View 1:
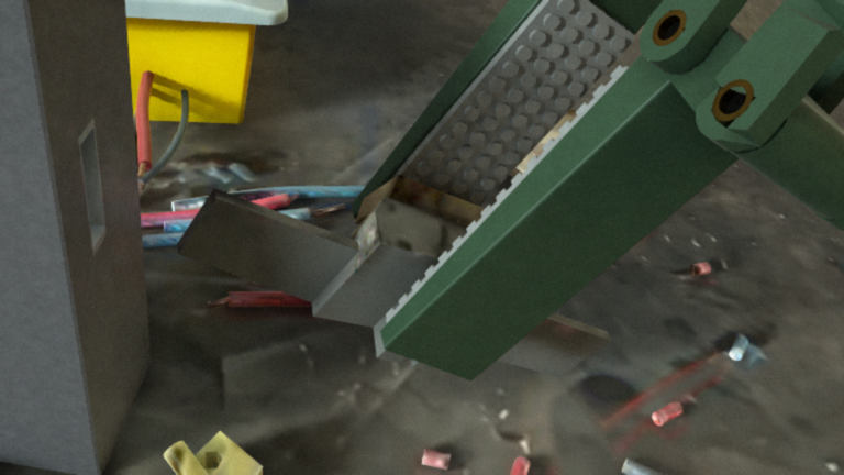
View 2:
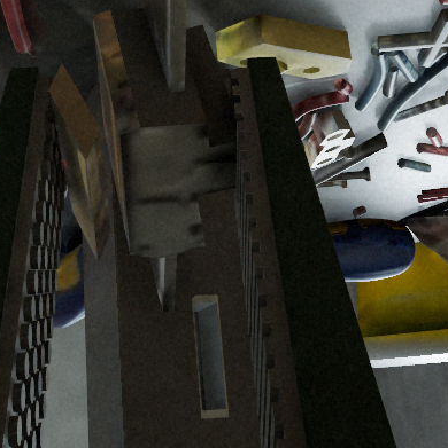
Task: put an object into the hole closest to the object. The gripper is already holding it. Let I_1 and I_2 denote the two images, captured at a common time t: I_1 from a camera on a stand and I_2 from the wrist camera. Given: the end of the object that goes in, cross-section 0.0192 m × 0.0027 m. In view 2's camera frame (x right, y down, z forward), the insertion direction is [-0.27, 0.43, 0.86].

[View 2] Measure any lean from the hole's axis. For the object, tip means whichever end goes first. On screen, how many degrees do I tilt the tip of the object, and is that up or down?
26.7°, up

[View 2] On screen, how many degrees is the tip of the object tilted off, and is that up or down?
26.7°, down
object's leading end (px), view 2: x=158, y=272
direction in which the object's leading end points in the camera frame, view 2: [0.01, 0.75, 0.66]
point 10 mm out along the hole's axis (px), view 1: x=153, y=201
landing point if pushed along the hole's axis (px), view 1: x=128, y=209
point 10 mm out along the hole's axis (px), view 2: x=224, y=349
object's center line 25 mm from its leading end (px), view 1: x=311, y=260

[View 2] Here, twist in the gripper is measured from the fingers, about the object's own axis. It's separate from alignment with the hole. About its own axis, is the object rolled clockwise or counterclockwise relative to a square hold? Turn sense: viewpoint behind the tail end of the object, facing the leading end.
counterclockwise

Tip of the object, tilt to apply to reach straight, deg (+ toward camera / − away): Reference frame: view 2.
3.6°

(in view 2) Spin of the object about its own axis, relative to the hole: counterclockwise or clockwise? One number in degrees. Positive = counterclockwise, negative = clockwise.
5.5

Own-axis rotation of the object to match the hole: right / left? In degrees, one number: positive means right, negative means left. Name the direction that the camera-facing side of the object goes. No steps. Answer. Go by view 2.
-5.5
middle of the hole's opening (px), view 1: x=93, y=190

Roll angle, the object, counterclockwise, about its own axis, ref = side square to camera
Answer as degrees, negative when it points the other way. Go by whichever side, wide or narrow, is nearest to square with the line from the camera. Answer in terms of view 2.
11.3
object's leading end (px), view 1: x=193, y=221
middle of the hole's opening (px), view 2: x=209, y=354

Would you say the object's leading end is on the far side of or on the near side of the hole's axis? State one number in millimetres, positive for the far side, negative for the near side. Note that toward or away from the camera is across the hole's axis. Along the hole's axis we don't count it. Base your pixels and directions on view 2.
-6.8

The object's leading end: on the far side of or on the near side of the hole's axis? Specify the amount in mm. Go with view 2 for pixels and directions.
6.8 mm to the near side
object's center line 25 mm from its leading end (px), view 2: x=157, y=198
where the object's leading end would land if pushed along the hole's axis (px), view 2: x=144, y=282

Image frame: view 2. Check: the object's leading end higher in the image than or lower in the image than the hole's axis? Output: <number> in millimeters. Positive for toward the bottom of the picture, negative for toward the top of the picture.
-19.7
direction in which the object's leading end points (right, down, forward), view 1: [-0.83, -0.31, -0.46]
